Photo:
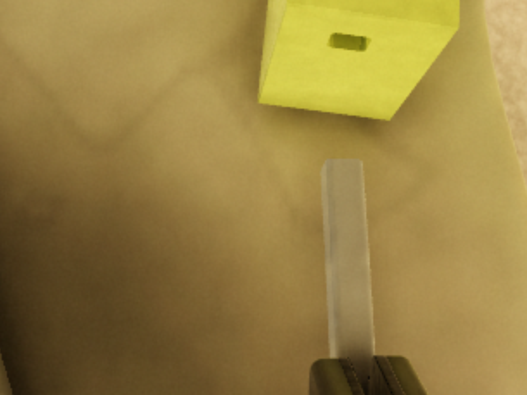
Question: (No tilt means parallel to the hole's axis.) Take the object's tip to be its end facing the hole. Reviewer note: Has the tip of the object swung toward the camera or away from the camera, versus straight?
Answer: The tip has swung 9° away from the camera.
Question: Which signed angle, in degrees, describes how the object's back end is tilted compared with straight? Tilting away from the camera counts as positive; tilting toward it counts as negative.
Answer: -9°
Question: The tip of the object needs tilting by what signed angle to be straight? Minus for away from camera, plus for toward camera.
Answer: +9°
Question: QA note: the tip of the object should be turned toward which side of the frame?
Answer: Right
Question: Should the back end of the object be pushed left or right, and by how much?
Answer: Left, 8°
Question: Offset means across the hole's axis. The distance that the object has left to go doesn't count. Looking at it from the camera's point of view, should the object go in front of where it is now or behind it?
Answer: front
